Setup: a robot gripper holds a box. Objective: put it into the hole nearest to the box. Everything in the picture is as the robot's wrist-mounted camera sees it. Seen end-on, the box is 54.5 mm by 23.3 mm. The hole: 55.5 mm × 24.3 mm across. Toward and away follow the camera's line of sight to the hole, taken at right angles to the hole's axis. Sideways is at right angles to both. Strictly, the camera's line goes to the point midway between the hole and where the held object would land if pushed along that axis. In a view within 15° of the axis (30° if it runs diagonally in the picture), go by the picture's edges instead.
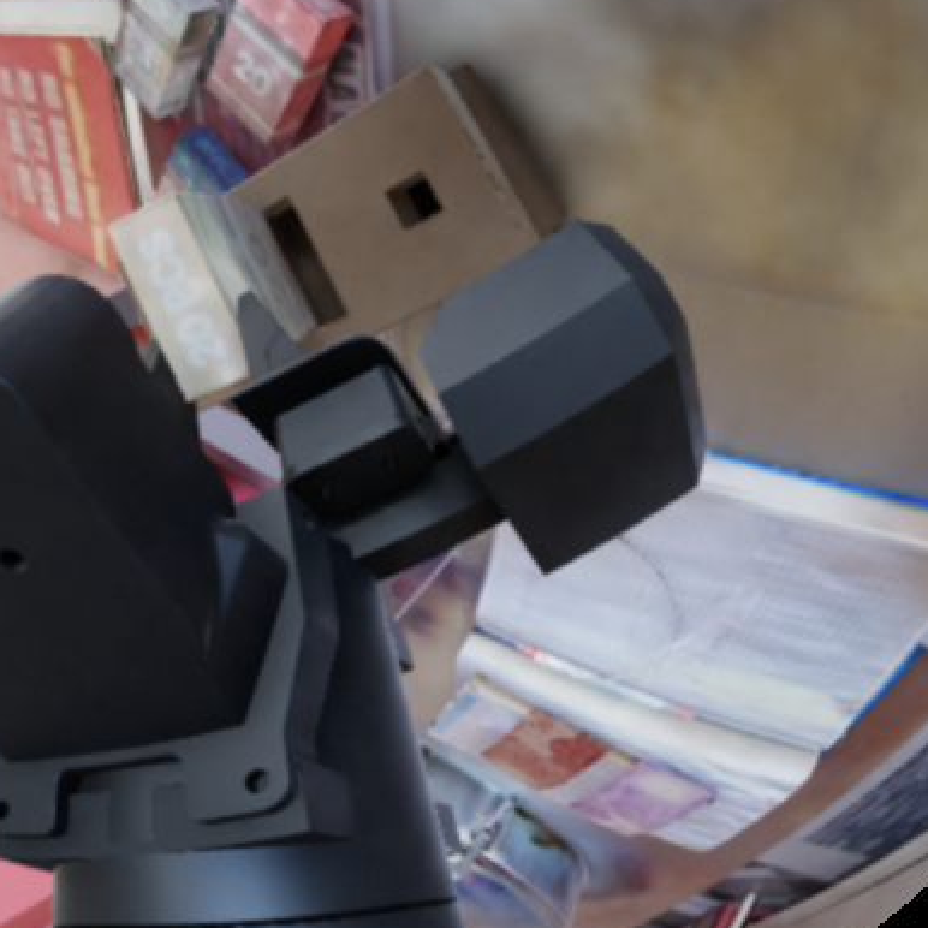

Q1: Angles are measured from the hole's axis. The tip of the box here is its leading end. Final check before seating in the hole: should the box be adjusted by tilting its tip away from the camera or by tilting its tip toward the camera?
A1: It should be adjusted by tilting its tip 14° toward the camera.
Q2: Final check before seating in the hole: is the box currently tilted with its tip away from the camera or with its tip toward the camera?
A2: It is tilted with its tip 14° away from the camera.
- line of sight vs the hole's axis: 27°
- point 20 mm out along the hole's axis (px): (272, 274)
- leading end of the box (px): (260, 275)
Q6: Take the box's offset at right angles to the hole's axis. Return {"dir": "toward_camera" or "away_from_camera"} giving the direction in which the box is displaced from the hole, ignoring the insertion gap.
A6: {"dir": "away_from_camera"}
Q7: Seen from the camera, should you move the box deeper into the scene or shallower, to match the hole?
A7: Shallower
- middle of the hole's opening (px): (294, 267)
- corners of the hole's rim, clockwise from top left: (243, 221), (288, 194), (348, 315), (300, 338)
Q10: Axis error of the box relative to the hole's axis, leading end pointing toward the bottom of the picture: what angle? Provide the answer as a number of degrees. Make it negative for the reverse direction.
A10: 0
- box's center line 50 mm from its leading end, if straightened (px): (188, 296)
